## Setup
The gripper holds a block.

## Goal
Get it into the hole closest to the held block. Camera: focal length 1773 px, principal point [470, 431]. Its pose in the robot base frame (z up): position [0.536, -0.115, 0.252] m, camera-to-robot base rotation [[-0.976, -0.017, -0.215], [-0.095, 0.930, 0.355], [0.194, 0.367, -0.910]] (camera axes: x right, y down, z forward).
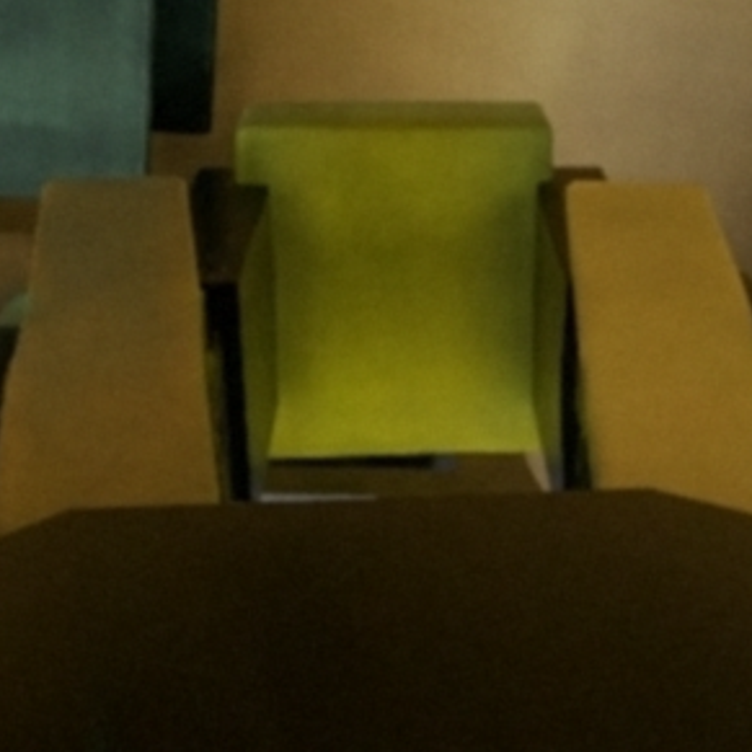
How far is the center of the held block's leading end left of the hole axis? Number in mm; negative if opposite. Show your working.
Leading end at [397, 438], hole at [297, 438]
Gap along the axis ≈ 4.7 mm
Pushed straight in, it lands at [393, 482]
Its miss has a component of 99.1 px right
Scale that way ≈ 9.7 px/mm
Offset = 99.1 / 9.7 = 10.2 mm
Answer: -10.2
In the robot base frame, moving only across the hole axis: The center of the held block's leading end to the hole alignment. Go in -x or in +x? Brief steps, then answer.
Move right ≈ -10.2 mm, along [-0.99, 0.00, 0.16]
Move away from the camera ≈ 10.1 mm, along [-0.16, 0.00, -0.99]
x: -10.2 × -0.99 + 10.1 × -0.16 = 8.5 mm
Answer: +x
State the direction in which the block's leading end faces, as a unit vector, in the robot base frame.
[-0.09, 1.00, 0.01]
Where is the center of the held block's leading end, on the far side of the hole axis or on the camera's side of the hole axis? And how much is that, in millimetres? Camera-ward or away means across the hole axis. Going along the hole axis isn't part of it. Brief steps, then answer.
Leading end at [397, 438], hole at [297, 438]
Gap along the axis ≈ 4.7 mm
Pushed straight in, it lands at [393, 482]
Its miss has a component of 36.7 px towards the camera
Scale that way ≈ 3.63 px/mm
Offset = 36.7 / 3.63 = 10.1 mm
Answer: Camera's side, 10.1 mm
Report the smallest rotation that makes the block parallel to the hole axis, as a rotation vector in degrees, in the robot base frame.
[-1, 0, -5]
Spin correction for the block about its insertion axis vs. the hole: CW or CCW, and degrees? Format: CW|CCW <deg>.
CCW 8
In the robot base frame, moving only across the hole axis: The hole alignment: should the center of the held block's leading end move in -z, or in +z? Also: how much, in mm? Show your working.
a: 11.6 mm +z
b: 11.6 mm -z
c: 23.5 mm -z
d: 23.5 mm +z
Move right ≈ -10.2 mm, along [-0.99, 0.00, 0.16]
Move away from the camera ≈ 10.1 mm, along [-0.16, 0.00, -0.99]
z: -10.2 × 0.16 + 10.1 × -0.99 = -11.6 mm
Answer: b
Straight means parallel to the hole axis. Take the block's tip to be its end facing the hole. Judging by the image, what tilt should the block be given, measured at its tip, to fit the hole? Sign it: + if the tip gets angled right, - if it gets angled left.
-5°
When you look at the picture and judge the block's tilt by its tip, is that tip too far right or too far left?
The tip is too far right.
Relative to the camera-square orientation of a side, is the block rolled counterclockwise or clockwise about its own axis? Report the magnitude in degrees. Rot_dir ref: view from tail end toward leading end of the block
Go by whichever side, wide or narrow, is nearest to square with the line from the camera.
0°
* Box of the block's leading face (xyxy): [250, 415, 543, 463]
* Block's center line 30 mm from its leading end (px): [392, 140]
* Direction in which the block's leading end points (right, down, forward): [0.00, 0.93, 0.36]
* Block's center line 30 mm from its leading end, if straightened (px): [422, 141]
